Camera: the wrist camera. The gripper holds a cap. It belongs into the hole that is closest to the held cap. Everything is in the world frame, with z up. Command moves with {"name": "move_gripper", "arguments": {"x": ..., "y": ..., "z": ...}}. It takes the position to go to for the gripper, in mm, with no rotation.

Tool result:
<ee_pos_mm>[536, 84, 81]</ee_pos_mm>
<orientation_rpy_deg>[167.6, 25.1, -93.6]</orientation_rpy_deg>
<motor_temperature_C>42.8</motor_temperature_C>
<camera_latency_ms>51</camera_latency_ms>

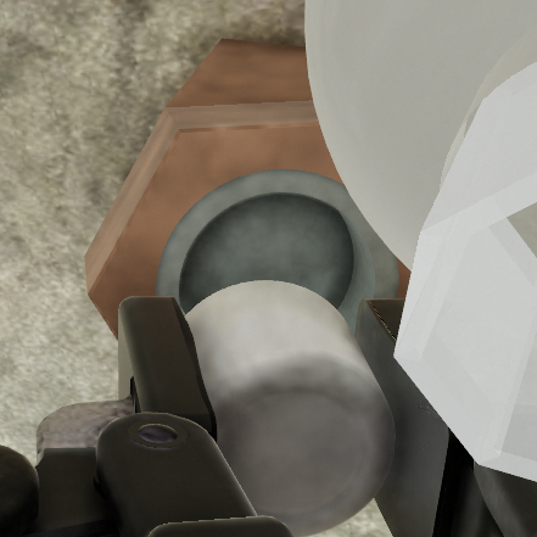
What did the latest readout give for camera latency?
51 ms
